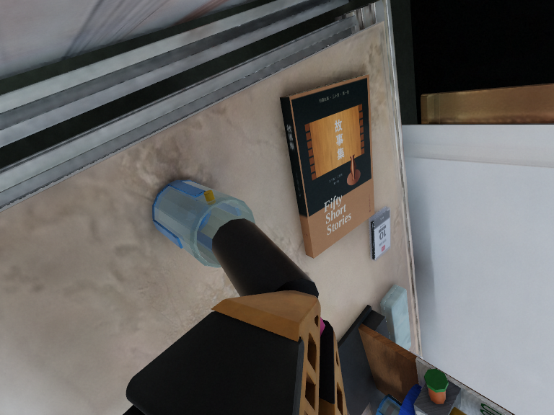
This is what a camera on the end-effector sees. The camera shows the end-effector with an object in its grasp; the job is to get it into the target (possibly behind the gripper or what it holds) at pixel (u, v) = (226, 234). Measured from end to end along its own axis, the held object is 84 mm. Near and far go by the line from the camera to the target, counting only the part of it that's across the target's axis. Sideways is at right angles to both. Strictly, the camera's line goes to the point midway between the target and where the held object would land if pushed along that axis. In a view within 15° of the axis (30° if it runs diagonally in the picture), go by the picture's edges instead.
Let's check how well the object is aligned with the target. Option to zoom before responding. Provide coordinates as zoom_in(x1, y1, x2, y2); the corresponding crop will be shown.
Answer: zoom_in(160, 140, 340, 320)
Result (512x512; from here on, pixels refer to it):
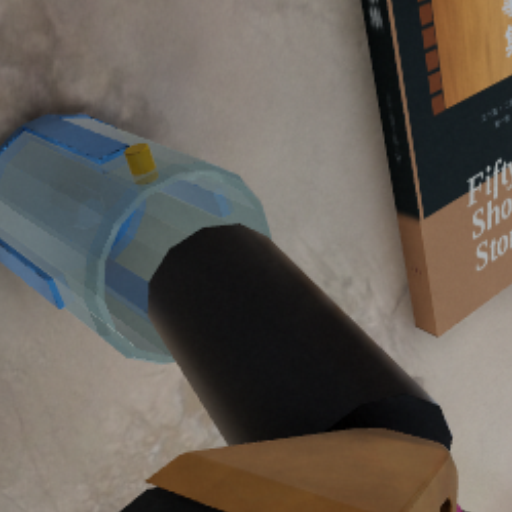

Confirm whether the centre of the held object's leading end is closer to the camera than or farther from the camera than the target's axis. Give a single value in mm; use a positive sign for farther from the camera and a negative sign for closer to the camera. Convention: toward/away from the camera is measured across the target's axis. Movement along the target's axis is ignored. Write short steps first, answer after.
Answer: Leading end at (216, 288), target at (190, 267)
Gap along the axis ≈ 17.3 mm
Pushed straight in, it lands at (177, 266)
Its miss has a component of 11.3 px closer to the camera
Scale that way ≈ 3.33 px/mm
Offset = 11.3 / 3.33 = 3.4 mm
Answer: -3.4

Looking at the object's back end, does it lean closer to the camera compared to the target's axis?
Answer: yes

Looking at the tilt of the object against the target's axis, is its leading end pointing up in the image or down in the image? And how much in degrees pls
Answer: 12 degrees up

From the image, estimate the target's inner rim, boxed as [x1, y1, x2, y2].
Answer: [103, 178, 265, 356]

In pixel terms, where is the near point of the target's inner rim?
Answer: (118, 227)

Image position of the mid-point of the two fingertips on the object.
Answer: (431, 474)

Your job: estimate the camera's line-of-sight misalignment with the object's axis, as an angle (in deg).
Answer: 36

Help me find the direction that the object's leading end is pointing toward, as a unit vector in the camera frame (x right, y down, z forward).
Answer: [-0.48, -0.37, 0.80]

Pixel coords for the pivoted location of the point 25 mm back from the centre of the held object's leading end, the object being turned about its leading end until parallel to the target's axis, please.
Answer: (282, 325)

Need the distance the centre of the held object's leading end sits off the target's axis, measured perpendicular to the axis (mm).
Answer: 3.6

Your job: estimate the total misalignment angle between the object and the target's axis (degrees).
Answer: 13
